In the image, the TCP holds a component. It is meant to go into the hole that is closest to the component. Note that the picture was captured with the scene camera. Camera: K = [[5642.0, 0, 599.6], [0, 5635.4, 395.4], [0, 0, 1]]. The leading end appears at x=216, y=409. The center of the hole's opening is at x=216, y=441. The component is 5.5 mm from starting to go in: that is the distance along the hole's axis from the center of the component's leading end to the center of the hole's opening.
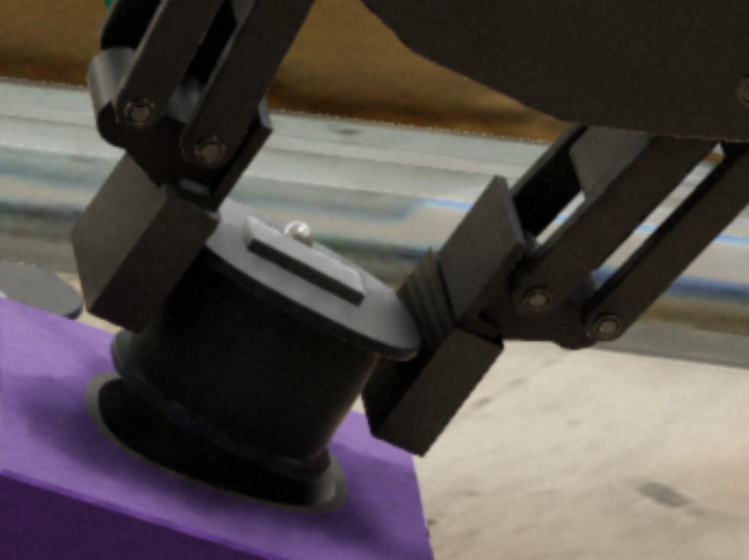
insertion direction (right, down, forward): [-0.36, 0.88, 0.30]
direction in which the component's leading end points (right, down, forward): [-0.50, 0.84, 0.22]
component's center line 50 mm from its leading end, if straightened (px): x=353, y=56
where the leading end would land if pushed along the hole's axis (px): x=202, y=447

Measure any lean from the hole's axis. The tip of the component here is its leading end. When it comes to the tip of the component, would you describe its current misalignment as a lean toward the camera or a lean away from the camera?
Toward

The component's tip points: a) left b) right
a

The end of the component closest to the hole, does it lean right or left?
It leans left.

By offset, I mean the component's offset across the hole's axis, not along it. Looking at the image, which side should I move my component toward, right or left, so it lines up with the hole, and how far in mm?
Right, 1 mm

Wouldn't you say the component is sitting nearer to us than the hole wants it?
Yes

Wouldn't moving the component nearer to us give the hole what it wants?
No
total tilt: 10°
